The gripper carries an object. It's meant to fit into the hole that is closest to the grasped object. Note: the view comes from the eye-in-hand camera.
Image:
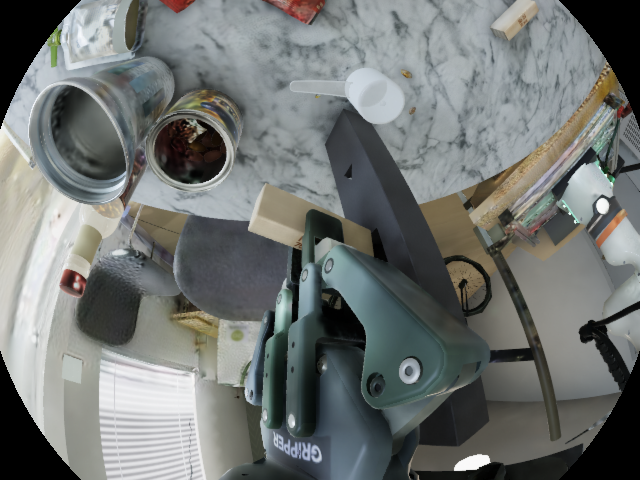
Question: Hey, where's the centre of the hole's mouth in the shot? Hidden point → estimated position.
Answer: x=374, y=253
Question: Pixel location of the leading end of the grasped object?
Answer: x=365, y=250
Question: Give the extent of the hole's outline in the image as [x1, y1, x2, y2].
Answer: [362, 227, 389, 278]
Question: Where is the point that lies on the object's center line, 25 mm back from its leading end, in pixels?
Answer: x=334, y=237
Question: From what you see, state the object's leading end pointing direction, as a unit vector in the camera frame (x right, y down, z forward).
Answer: [0.85, 0.34, 0.40]
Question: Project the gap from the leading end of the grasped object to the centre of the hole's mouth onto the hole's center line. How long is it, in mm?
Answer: 4.4 mm
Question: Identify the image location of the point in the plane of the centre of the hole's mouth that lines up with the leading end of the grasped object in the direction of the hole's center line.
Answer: x=371, y=251
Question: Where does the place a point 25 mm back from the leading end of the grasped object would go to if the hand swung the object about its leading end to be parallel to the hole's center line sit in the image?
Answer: x=331, y=246
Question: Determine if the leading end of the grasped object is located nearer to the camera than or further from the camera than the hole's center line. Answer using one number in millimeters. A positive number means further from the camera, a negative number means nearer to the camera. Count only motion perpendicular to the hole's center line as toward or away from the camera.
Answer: 4.3
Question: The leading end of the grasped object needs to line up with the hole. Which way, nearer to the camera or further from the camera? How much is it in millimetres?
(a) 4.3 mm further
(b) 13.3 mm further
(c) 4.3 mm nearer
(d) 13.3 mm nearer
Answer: c
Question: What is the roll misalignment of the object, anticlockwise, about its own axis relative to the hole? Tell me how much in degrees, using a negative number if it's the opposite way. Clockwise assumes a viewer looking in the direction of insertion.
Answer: -1
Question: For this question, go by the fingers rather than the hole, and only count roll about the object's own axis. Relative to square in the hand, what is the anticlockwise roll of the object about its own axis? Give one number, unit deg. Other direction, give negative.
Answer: -4
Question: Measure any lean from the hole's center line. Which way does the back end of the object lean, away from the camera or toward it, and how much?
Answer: Toward the camera, 2 degrees.
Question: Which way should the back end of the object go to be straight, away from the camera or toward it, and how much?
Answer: Away from the camera, 2 degrees.
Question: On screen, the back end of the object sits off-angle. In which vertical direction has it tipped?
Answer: Up
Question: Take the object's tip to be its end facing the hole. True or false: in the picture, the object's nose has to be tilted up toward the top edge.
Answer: True
